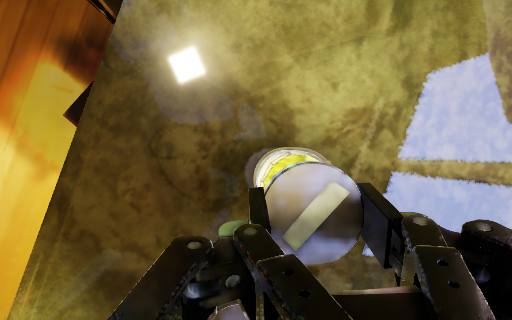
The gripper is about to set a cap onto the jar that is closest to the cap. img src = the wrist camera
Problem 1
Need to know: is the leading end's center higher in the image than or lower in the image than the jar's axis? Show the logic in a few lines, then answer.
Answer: Leading end at (309, 209), jar at (302, 192)
Gap along the axis ≈ 3.9 mm
Pushed straight on, it lands at (307, 208)
Its miss has a component of 16.5 px toward the bottom of the picture
Scale that way ≈ 2.11 px/mm
Offset = 16.5 / 2.11 = 7.8 mm
Answer: Lower

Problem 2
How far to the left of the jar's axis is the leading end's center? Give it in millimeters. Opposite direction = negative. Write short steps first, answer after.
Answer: Leading end at (309, 209), jar at (302, 192)
Gap along the axis ≈ 3.9 mm
Pushed straight on, it lands at (307, 208)
Its miss has a component of 5.3 px right
Scale that way ≈ 2.09 px/mm
Offset = 5.3 / 2.09 = 2.5 mm
Answer: -2.5

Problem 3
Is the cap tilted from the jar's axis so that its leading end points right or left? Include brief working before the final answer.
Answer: Leading end at (309, 209)
10 mm back along its center line: (312, 212)
If it were straight, that would be at (314, 213)
The difference has a component of 1.3 px left
At about 2.27 px/mm, that's 1.3 / 2.27 = 0.6 mm
Its back end leans asin(0.6 / 10) = 3° that way, so its leading end points right
Answer: Right
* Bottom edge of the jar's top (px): (302, 233)
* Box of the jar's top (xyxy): [261, 150, 342, 233]
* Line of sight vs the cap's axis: 12°
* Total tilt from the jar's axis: 4°
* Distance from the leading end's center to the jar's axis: 8.2 mm
